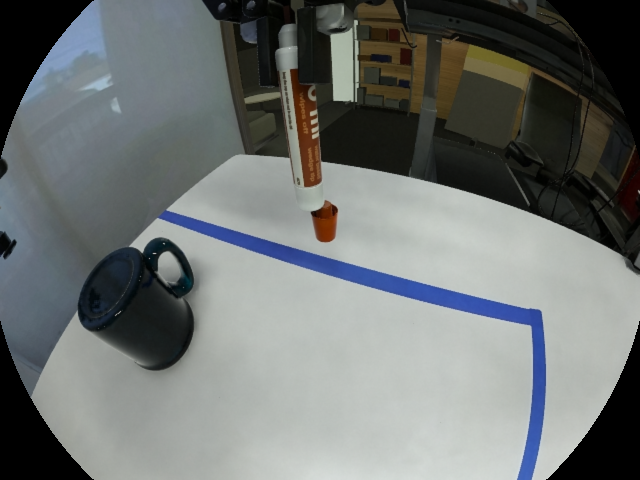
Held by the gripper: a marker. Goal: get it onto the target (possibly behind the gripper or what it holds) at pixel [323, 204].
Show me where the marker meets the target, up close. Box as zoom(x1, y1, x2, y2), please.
zoom(260, 130, 360, 230)
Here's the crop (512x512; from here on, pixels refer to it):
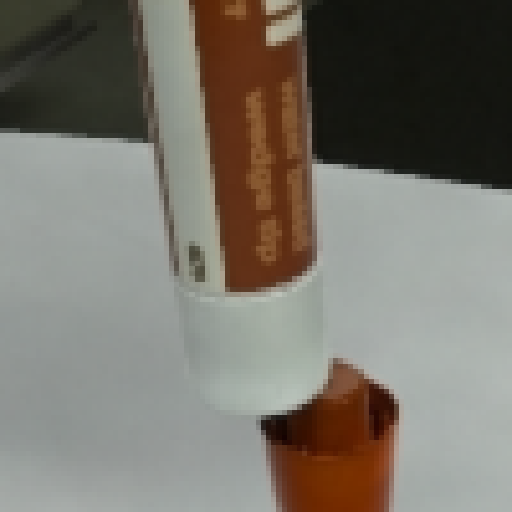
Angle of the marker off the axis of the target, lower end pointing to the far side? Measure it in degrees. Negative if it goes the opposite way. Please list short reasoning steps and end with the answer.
If it were straight, the marker would be seen about 54° from end-on
It's seen about 55° from end-on
Its top leans 55 - 54 = 1° to the far side, so its lower end points to the near side
Answer: -1
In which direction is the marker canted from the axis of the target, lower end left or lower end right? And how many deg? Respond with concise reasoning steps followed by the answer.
Lower end at (259, 375)
30 mm back along its center line: (233, 155)
If it were straight, that would be at (238, 155)
The difference has a component of 5.0 px left
At about 9.19 px/mm, that's 5.0 / 9.19 = 0.5 mm
Its top leans asin(0.5 / 30) = 1° that way, so its lower end points right
Answer: right, 1°
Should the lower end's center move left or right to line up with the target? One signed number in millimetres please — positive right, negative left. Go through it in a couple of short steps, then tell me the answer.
Lower end at (259, 375), target at (327, 379)
Gap along the axis ≈ 2.4 mm
Pushed straight on, it lands at (260, 390)
Its miss has a component of 66.8 px left
Scale that way ≈ 7.99 px/mm
Offset = 66.8 / 7.99 = 8.4 mm
Answer: 8.4
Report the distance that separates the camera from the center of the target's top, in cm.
14.7 cm
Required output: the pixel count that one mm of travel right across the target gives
8.0
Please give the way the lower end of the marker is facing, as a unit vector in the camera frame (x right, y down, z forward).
[0.07, 0.71, 0.70]
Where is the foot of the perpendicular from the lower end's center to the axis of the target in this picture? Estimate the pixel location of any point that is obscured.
(326, 364)
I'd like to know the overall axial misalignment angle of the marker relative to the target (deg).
1°
